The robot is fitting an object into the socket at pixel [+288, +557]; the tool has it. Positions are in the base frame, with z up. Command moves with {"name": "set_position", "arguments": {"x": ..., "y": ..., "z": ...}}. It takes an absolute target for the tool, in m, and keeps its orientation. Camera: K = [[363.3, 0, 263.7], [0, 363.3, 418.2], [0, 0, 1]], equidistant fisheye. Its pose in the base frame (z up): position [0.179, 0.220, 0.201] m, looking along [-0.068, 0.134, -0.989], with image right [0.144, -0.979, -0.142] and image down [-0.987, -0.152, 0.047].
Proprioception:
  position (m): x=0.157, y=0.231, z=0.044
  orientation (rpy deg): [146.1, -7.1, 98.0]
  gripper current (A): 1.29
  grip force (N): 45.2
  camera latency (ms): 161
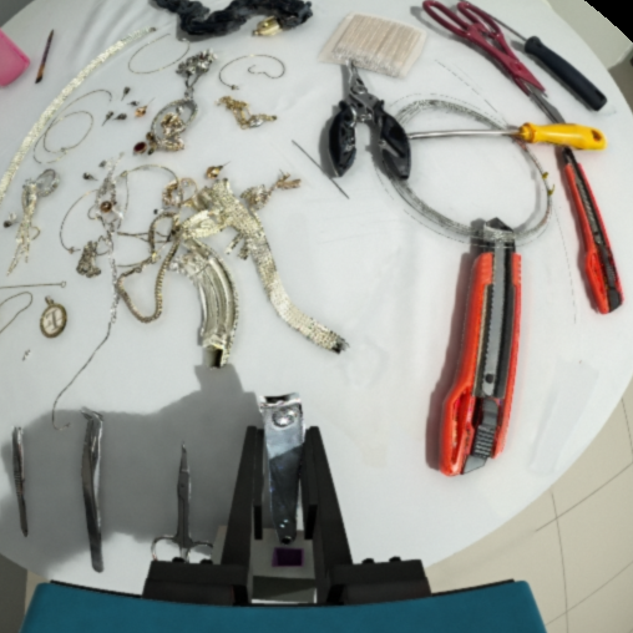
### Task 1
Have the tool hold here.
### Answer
{"name": "set_position", "arguments": {"x": 0.157, "y": 0.231, "z": 0.044}}
